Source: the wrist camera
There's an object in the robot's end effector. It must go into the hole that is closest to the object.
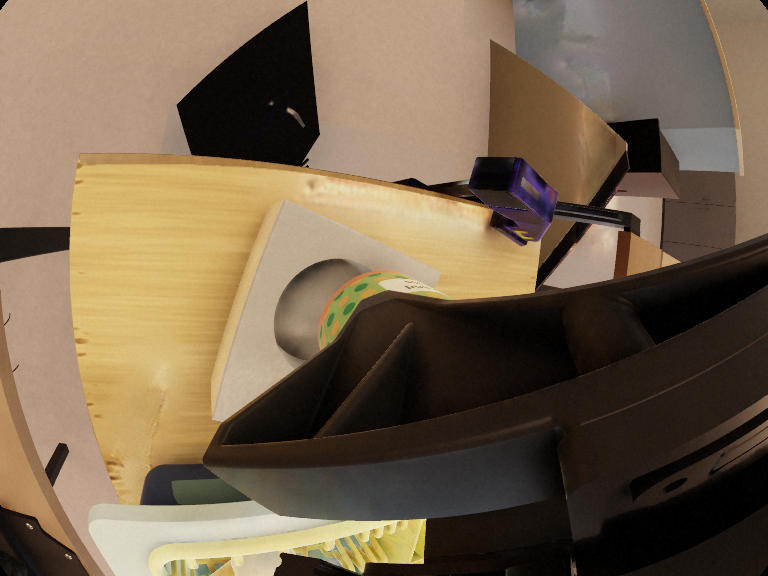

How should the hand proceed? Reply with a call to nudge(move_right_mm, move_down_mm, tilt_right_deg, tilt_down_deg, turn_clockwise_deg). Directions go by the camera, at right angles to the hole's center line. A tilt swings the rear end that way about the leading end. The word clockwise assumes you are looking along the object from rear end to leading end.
nudge(-17.4, -3.3, 7, -5, 0)
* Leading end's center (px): x=378, y=330
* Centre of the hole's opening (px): x=336, y=322
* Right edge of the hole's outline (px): x=392, y=314
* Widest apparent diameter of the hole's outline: 126 px
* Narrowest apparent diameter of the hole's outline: 114 px
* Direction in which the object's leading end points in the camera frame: [-0.35, -0.26, 0.90]
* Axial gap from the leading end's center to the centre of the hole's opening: 12.0 mm
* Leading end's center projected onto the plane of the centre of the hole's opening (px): x=368, y=323
